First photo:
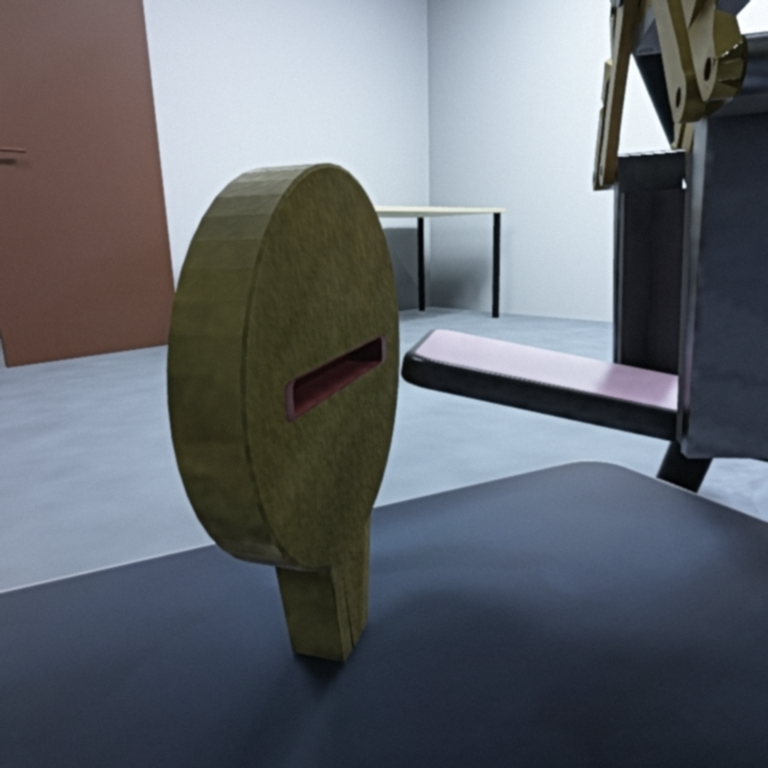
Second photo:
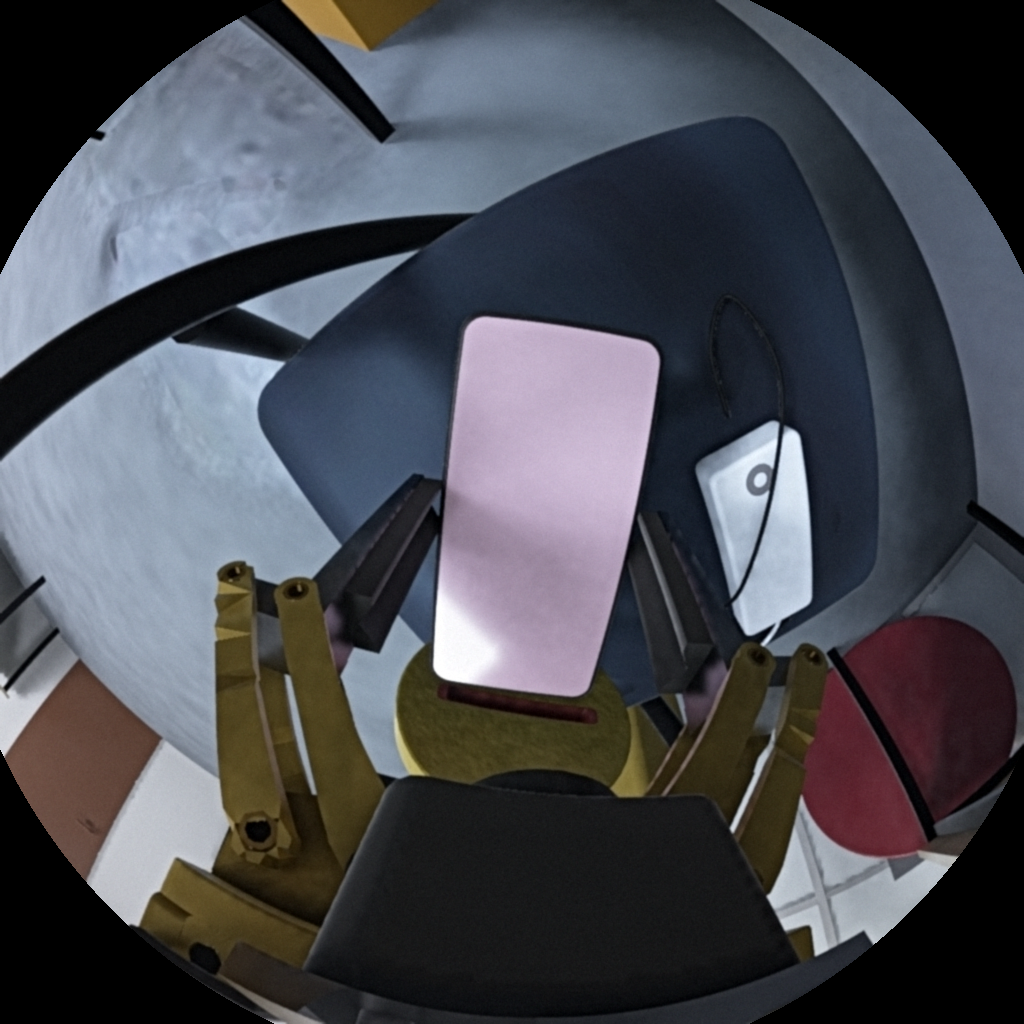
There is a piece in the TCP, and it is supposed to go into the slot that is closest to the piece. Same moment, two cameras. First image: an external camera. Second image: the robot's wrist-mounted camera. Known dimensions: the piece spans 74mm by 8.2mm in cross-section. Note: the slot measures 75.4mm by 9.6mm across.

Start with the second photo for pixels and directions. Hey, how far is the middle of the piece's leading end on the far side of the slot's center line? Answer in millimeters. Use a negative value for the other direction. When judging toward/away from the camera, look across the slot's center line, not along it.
-8
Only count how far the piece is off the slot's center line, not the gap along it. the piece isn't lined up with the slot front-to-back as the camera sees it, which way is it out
forward, toward the camera
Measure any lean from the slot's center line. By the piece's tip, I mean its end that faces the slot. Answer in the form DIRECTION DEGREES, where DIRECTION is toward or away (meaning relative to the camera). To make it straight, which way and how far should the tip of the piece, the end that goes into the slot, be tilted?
away 9.2
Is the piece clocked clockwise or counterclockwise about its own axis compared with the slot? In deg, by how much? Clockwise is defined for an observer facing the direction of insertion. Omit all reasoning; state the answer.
Clockwise, 3.3 degrees
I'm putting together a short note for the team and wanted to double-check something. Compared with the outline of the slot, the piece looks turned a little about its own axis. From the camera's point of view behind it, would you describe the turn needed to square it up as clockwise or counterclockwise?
Counterclockwise
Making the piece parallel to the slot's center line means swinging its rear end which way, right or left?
Right
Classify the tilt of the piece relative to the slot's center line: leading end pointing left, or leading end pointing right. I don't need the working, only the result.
Right
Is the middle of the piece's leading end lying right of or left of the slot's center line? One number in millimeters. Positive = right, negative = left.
-8
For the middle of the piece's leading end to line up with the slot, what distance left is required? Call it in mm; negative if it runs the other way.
-8
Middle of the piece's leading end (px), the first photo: [415, 350]
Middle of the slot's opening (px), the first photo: [345, 369]
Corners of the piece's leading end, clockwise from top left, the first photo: [401, 352], [429, 327], [425, 347], [396, 380]
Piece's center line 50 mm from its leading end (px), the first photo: [572, 382]
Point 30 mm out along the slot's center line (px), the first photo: [437, 373]
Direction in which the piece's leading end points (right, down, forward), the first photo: [-0.97, -0.21, 0.14]
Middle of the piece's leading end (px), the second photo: [509, 687]
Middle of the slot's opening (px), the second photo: [520, 706]
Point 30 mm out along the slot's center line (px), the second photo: [536, 671]
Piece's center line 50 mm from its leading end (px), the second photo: [525, 594]
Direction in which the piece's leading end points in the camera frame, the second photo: [-0.13, 0.96, 0.26]
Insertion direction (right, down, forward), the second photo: [-0.24, 0.87, 0.44]
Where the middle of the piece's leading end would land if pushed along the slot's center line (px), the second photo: [499, 711]
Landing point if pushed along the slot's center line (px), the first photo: [356, 348]
